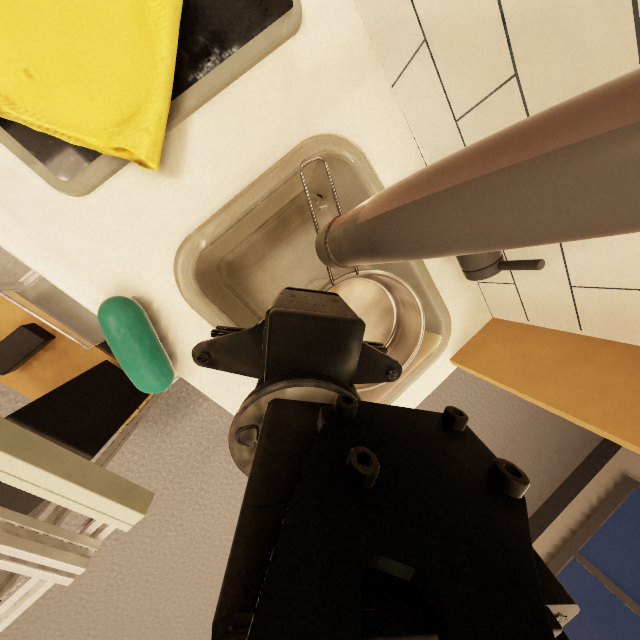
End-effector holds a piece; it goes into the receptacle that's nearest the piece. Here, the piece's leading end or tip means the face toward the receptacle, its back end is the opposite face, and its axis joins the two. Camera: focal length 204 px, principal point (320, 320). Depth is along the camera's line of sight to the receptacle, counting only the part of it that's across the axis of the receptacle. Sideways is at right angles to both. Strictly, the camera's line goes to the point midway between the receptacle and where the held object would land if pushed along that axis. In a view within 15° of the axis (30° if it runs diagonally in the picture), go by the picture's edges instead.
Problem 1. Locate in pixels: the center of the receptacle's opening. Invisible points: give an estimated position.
(346, 310)
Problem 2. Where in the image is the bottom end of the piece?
(351, 323)
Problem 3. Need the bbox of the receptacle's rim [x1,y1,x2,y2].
[171, 130, 454, 435]
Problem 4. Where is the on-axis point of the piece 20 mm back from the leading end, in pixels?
(360, 332)
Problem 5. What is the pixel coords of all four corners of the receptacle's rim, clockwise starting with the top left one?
(171, 269), (341, 130), (454, 335), (349, 435)
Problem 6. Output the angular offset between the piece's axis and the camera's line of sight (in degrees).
28
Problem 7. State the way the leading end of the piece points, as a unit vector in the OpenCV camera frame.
[-0.18, -0.33, 0.93]
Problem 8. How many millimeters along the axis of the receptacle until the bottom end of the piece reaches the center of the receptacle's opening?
12 mm
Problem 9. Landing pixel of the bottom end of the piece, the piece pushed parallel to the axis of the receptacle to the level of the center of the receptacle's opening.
(346, 320)
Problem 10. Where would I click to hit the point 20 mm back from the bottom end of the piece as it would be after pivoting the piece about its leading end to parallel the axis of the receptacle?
(362, 330)
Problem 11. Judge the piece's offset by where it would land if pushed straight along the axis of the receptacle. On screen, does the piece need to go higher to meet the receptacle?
Yes
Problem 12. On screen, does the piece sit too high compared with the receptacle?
No
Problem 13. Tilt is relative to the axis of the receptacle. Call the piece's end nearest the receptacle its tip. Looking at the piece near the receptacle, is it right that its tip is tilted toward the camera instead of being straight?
No
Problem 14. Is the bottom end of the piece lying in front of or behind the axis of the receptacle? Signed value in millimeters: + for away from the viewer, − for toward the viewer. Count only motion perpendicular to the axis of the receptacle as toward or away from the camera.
5
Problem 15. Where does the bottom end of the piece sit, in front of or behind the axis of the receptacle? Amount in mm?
5 mm behind
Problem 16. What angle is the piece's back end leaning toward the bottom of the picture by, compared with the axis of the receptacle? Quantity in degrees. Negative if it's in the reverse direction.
8
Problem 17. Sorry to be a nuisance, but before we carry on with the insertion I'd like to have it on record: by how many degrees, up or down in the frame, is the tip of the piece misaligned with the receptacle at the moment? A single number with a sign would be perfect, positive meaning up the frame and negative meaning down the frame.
+8°
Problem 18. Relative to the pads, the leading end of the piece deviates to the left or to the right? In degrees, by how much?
6 degrees left
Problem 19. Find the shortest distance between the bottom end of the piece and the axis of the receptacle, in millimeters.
10
